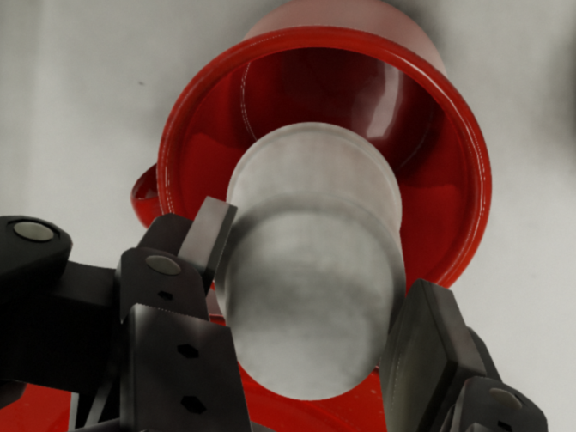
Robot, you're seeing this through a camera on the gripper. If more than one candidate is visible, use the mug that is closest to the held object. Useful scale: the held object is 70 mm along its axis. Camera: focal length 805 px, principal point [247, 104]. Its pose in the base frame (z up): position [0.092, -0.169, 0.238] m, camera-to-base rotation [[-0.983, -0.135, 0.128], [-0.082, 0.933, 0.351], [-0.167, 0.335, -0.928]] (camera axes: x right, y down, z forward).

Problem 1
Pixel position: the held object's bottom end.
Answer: [313, 206]

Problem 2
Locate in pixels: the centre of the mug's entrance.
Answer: [318, 191]

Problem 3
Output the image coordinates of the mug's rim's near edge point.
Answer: [347, 47]

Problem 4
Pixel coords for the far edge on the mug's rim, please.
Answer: [293, 317]

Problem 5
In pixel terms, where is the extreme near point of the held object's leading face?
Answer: [329, 122]

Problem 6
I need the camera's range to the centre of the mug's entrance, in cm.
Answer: 22.1 cm

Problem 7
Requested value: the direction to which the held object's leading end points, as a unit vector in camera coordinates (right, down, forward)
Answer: [0.10, -0.20, 0.97]

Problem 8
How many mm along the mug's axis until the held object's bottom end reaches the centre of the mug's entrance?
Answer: 9.9 mm

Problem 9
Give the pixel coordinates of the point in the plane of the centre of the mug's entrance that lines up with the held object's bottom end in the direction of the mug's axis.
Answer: [316, 190]

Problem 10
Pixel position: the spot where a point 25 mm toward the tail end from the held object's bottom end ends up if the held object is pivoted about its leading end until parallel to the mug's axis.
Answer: [303, 255]

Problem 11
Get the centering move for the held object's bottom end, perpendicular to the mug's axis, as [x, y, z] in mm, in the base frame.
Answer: [-0.7, 0.4, 0.0]

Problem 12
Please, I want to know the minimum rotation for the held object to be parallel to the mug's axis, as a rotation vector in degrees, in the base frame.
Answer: [-8, 3, 0]

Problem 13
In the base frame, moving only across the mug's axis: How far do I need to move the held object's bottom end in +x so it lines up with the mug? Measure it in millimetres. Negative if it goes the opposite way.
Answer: -0.7

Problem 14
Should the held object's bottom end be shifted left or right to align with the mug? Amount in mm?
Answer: 0.7 mm right

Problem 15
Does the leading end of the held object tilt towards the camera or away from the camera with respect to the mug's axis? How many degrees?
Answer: 9 deg away

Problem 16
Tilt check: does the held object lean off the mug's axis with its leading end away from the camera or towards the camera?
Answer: Away

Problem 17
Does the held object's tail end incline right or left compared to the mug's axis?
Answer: Right

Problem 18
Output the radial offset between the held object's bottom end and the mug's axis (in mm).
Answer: 0.8
